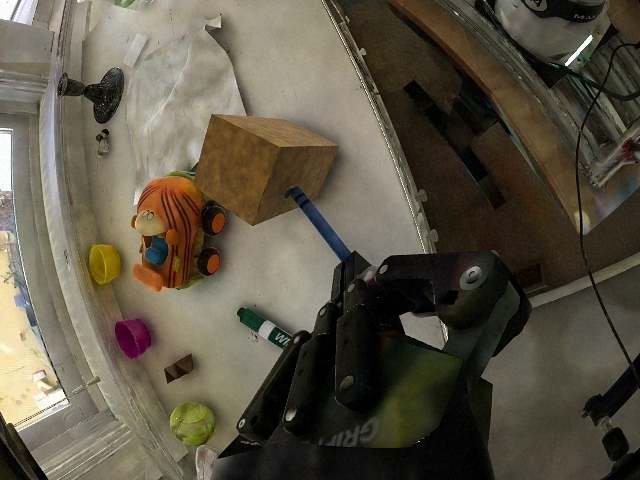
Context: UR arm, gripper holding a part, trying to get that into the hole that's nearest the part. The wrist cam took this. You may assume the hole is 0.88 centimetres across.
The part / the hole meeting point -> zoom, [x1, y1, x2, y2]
[260, 130, 360, 230]
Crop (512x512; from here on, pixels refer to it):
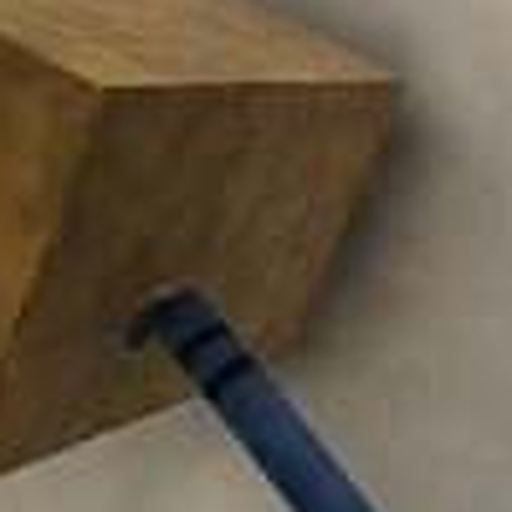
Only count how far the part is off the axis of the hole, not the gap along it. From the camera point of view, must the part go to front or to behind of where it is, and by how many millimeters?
To behind, 6 mm
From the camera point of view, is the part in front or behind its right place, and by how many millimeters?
In front, 6 mm
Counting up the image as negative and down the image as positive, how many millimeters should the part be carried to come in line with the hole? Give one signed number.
+4 mm
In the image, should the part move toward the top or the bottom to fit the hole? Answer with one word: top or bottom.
bottom
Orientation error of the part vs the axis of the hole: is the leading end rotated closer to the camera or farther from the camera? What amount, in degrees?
Farther, 4 degrees
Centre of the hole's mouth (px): [144, 324]
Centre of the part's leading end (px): [174, 307]
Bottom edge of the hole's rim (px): [127, 353]
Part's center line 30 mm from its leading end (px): [314, 487]
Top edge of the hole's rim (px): [162, 295]
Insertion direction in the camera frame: [-0.82, -0.52, 0.23]
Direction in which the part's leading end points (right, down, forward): [-0.59, -0.77, 0.25]
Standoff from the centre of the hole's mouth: 5 mm
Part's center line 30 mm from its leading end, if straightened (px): [373, 424]
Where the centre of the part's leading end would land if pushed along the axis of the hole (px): [144, 289]
